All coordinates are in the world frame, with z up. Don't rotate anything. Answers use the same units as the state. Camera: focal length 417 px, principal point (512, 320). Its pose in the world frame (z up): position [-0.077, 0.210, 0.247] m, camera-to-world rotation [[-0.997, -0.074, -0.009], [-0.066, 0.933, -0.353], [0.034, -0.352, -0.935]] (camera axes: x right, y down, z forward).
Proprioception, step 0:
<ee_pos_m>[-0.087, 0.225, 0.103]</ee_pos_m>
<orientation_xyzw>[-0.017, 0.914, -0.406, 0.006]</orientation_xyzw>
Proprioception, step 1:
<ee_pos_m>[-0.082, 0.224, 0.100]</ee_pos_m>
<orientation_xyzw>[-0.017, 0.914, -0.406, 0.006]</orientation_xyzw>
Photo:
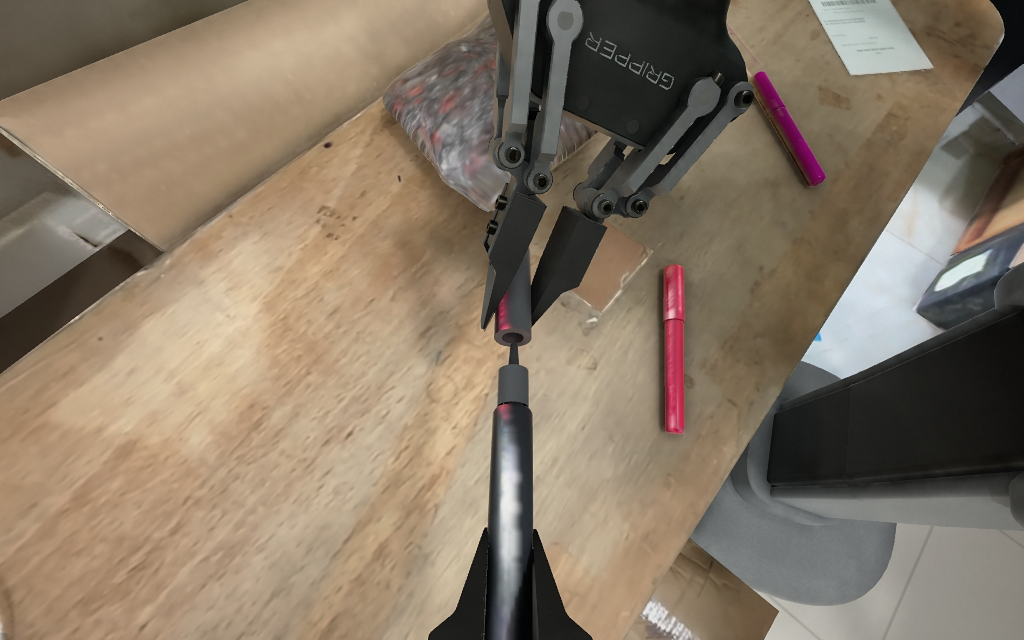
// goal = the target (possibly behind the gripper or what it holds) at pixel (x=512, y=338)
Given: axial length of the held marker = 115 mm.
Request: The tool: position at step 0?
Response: [-0.087, 0.225, 0.103]
